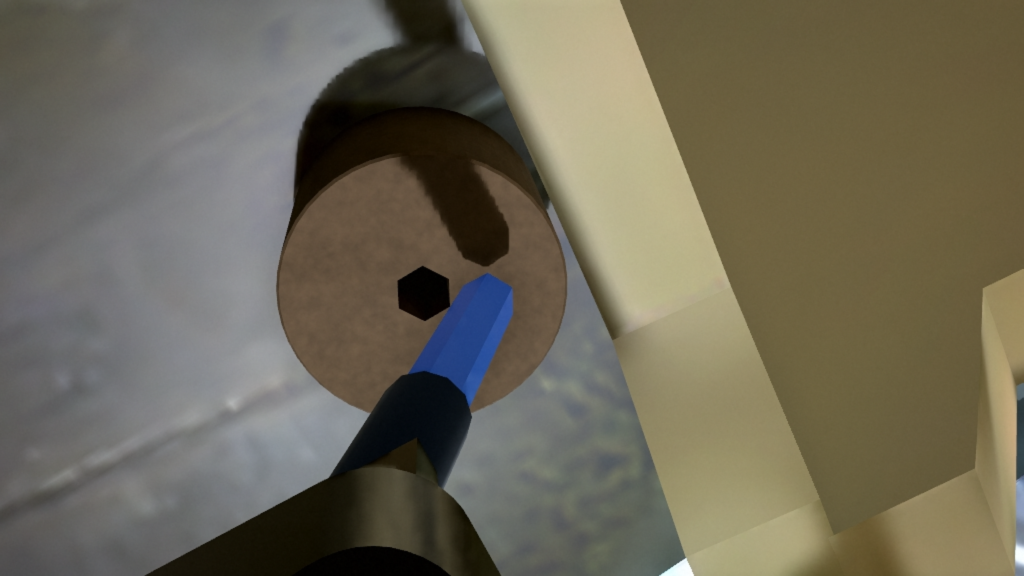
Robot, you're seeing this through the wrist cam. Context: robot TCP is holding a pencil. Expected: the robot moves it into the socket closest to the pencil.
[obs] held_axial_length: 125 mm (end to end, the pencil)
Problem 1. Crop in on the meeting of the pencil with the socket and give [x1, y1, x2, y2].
[340, 150, 640, 450]
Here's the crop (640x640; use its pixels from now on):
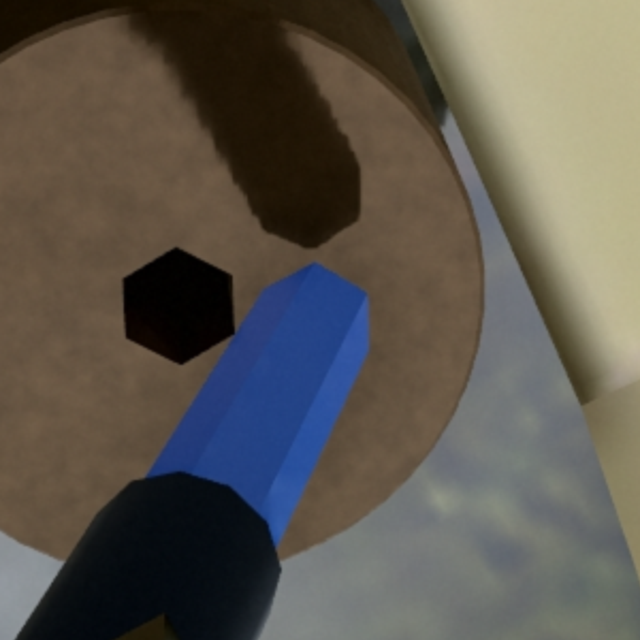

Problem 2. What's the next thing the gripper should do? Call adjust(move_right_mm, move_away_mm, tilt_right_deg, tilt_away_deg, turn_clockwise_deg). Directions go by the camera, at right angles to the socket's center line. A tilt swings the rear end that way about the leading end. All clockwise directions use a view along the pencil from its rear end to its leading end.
adjust(-10.7, 3.0, 14, 4, 0)
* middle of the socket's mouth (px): (178, 306)
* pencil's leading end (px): (316, 319)
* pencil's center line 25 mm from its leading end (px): (250, 439)
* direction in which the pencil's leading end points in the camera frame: [0.16, -0.32, 0.94]
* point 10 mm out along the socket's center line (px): (182, 352)
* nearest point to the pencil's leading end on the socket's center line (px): (183, 374)
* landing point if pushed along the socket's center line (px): (302, 255)
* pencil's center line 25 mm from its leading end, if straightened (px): (345, 456)
